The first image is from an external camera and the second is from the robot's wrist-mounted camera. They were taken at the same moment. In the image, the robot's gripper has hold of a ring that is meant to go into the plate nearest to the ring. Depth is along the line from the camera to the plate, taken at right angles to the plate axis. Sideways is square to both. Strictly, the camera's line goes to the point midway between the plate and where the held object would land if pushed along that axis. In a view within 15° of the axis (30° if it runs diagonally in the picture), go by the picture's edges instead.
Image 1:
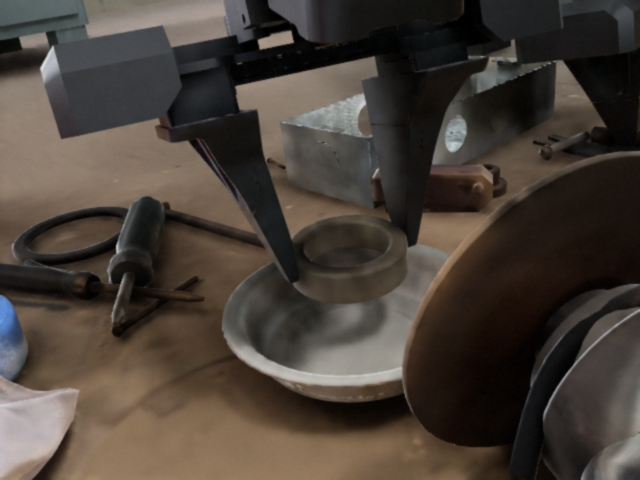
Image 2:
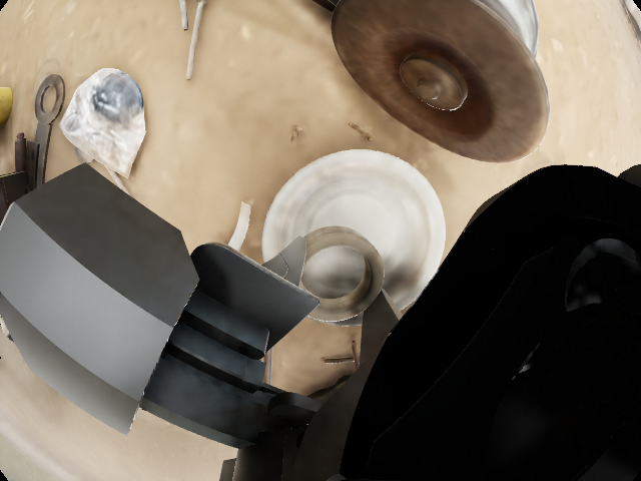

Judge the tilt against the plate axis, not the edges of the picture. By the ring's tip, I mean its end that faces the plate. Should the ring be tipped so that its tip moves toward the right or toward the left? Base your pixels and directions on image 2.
Its tip should move toward the right.
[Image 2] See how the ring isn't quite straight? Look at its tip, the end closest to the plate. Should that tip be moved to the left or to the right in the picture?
Right
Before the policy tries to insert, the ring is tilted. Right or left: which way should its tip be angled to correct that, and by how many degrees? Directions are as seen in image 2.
Right, 4 degrees
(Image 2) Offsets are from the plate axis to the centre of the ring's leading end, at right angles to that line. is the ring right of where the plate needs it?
no
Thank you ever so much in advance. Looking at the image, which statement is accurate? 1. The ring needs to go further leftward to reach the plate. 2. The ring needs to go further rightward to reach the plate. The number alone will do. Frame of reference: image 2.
2
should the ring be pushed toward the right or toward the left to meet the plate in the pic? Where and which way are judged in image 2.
toward the right
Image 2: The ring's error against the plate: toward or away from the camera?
Away
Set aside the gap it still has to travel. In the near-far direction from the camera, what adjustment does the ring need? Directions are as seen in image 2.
Move it nearer the camera.
